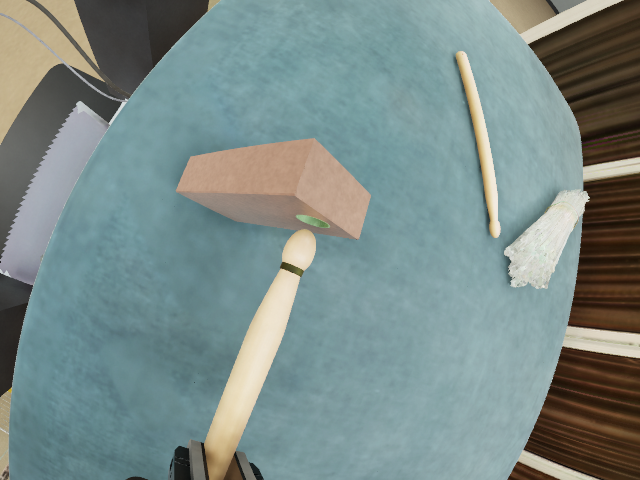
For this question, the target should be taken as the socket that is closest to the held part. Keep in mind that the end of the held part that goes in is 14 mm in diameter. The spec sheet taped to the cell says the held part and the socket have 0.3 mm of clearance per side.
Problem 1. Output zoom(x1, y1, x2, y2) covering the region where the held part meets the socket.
zoom(230, 160, 410, 340)
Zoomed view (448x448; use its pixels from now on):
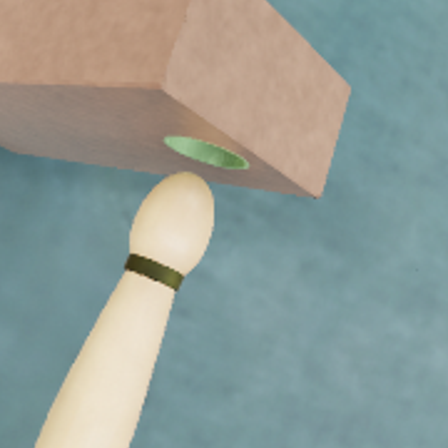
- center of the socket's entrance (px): (206, 153)
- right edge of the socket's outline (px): (245, 165)
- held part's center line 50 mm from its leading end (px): (88, 429)
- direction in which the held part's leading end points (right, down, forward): [0.37, -0.90, 0.21]
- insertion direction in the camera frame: [0.29, -0.94, 0.17]
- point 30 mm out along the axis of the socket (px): (154, 315)
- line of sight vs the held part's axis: 77 degrees
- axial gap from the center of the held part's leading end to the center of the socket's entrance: 3.5 mm
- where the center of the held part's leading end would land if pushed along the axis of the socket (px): (200, 158)
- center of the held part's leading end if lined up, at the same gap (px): (200, 171)

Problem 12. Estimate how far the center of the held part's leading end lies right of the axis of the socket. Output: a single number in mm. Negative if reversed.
-0.8

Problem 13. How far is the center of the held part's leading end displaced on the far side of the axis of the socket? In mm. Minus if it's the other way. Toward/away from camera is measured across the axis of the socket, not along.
5.4

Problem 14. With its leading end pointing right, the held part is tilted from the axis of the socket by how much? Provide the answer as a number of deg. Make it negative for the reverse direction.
5

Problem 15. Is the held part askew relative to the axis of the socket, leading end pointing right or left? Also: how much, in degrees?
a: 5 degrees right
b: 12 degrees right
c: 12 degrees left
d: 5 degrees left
a
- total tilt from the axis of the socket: 5 degrees
